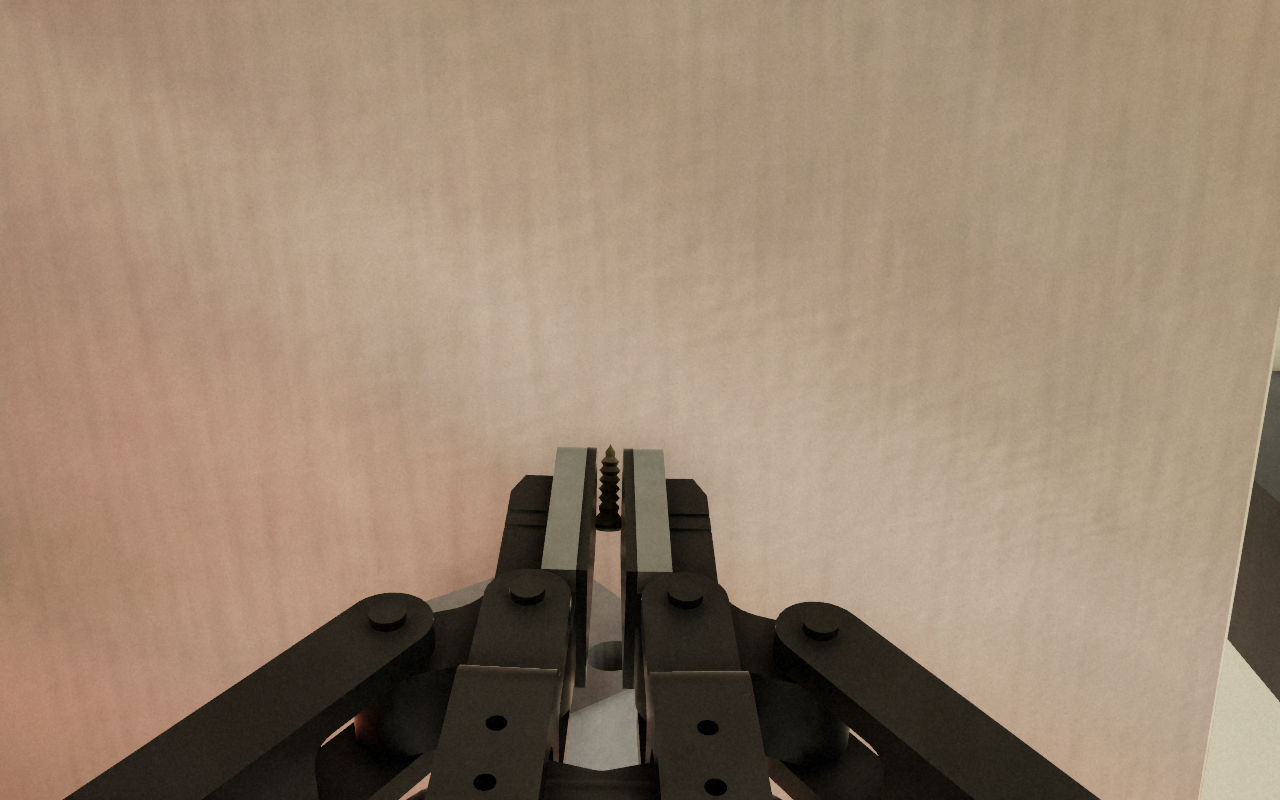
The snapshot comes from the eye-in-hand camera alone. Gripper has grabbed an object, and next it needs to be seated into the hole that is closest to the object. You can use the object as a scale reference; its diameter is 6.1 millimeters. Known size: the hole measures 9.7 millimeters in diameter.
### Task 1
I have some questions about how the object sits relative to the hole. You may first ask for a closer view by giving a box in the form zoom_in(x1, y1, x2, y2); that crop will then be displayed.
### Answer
zoom_in(460, 370, 780, 690)
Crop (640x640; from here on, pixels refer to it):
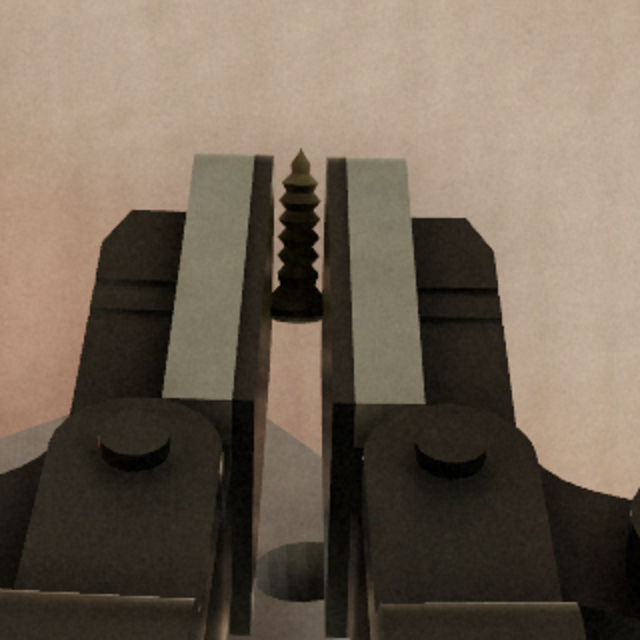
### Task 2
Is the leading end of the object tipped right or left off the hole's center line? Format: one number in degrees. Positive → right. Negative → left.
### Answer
-4
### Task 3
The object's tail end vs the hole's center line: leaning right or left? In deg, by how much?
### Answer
4° right
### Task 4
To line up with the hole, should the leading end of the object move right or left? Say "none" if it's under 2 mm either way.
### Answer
none
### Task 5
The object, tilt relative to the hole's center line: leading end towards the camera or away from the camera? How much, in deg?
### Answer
15° towards
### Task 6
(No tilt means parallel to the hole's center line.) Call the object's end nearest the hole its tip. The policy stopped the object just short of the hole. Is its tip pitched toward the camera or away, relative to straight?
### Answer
Its tip is pitched toward the camera.
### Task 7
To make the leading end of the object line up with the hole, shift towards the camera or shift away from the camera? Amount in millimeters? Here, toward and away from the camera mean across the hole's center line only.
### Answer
2 mm towards
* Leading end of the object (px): (296, 319)
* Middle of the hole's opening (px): (305, 571)
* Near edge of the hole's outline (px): (307, 602)
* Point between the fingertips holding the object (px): (297, 293)
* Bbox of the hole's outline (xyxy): [250, 541, 360, 602]
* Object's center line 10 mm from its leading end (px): (299, 205)
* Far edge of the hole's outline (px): (304, 541)
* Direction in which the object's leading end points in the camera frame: [-0.03, 0.99, 0.10]
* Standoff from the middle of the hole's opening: 24 mm
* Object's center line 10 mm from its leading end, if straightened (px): (291, 214)
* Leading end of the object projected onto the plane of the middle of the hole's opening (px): (308, 558)
